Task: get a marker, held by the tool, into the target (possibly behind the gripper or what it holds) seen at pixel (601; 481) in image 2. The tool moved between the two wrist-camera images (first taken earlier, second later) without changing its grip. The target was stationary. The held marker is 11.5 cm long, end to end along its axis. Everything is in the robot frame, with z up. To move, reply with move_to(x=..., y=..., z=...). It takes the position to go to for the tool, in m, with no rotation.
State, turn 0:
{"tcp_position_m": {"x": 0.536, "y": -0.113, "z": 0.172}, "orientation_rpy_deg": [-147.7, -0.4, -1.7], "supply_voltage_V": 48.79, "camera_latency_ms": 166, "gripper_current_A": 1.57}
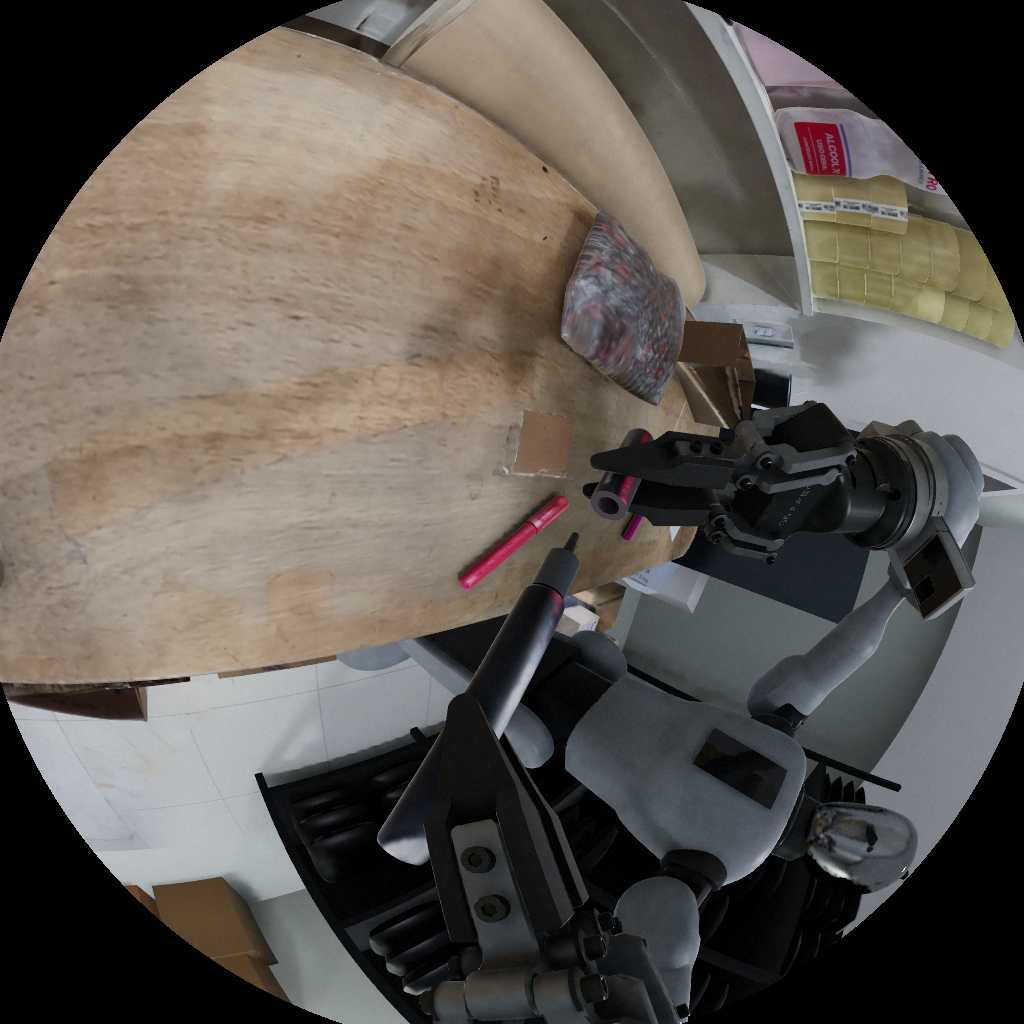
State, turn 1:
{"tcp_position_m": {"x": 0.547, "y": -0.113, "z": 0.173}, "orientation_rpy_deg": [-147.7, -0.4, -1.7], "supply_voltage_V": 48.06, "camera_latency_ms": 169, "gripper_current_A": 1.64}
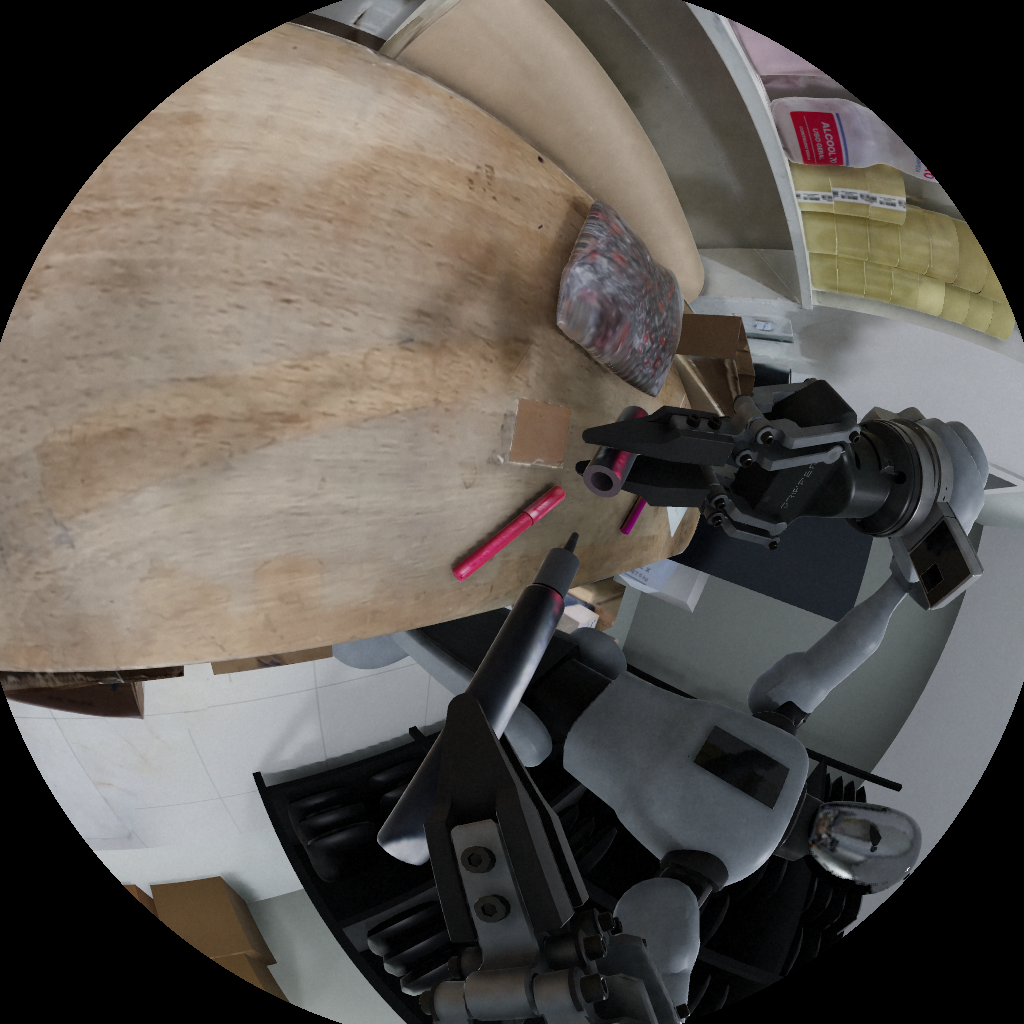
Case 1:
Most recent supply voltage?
48.06 V

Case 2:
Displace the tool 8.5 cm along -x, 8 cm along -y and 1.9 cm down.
move_to(x=0.462, y=-0.193, z=0.154)
